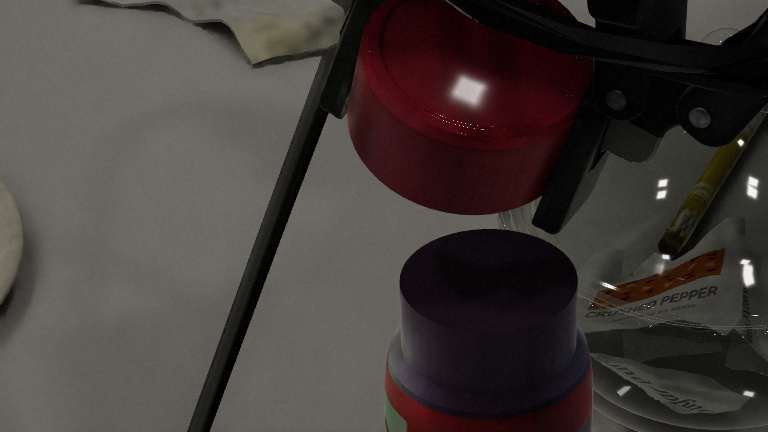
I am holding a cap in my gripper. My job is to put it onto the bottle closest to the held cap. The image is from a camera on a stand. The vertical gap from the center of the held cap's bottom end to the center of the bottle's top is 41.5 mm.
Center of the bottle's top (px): (488, 279)
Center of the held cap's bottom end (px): (460, 126)
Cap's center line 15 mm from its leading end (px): (471, 85)
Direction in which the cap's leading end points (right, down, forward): [-0.14, 0.59, 0.80]
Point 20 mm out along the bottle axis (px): (488, 209)
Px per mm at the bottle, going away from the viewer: 2.5
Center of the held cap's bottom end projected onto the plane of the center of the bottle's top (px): (462, 274)
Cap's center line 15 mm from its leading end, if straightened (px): (460, 70)
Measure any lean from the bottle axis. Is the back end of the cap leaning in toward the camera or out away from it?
toward
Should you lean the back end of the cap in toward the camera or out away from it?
away
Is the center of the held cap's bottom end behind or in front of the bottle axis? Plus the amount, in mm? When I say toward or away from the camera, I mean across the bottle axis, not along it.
1.9 mm behind
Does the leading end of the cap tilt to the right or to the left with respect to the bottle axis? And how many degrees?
10° left
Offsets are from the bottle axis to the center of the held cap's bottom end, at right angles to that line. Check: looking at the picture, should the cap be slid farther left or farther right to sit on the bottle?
Farther right
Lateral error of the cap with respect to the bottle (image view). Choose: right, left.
Left
